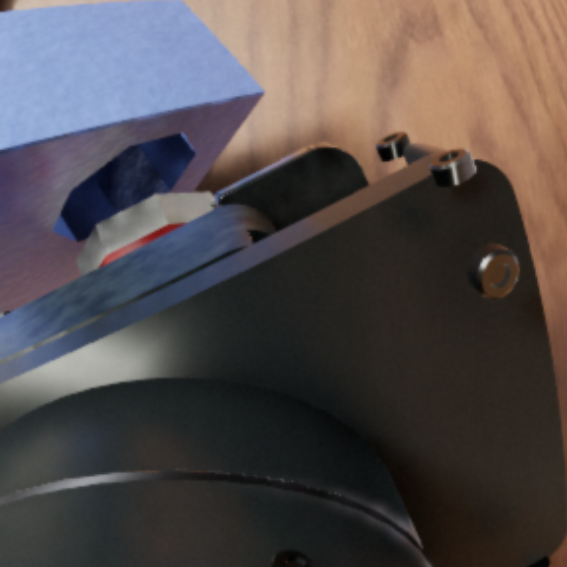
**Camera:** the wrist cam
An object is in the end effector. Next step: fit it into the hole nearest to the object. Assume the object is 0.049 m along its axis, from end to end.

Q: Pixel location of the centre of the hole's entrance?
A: (126, 190)

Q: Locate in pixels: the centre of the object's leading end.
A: (152, 237)

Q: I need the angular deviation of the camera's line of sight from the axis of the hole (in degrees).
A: 68

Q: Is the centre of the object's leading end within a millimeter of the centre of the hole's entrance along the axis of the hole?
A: No

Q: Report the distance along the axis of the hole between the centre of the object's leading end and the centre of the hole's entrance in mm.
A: 11.5 mm

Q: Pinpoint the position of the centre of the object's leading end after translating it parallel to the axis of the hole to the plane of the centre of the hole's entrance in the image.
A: (129, 204)

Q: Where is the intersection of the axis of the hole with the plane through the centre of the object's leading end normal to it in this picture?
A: (150, 225)

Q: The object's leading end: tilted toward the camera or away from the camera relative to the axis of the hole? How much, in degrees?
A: 10° away

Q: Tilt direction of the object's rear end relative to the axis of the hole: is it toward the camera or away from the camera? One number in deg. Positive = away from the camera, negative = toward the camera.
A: -10

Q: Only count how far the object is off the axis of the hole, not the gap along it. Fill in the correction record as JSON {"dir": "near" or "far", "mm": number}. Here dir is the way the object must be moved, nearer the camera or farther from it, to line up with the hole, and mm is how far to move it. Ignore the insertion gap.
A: {"dir": "near", "mm": 9.6}

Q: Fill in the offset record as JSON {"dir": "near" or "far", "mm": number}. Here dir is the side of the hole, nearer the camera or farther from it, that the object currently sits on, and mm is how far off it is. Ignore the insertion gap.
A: {"dir": "far", "mm": 9.6}

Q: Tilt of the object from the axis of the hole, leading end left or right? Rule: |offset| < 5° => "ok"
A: Right

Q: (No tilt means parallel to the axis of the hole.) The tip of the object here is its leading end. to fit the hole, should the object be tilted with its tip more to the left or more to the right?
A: left
